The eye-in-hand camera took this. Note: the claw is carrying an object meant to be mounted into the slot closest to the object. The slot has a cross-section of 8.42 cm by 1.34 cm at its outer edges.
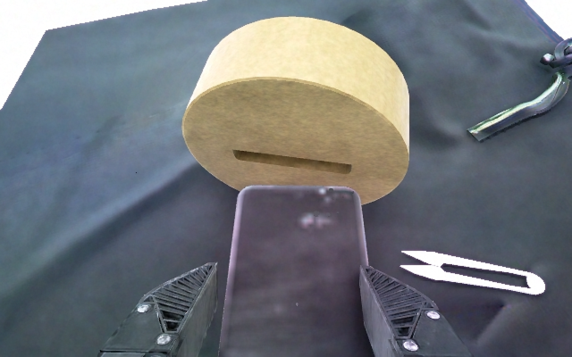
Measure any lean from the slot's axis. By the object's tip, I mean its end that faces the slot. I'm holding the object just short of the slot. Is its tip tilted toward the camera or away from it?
Away from the camera.
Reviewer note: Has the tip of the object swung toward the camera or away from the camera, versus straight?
The tip has swung 5.5° away from the camera.
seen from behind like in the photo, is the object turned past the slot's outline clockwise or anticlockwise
clockwise
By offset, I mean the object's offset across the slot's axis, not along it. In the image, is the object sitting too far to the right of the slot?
Yes
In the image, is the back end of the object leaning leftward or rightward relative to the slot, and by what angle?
Rightward, 9.0°
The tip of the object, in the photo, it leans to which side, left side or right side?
left
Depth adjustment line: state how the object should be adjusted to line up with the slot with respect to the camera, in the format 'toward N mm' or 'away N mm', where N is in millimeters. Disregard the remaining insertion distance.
away 3 mm
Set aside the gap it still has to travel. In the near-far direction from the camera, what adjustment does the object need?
Move it farther from the camera.
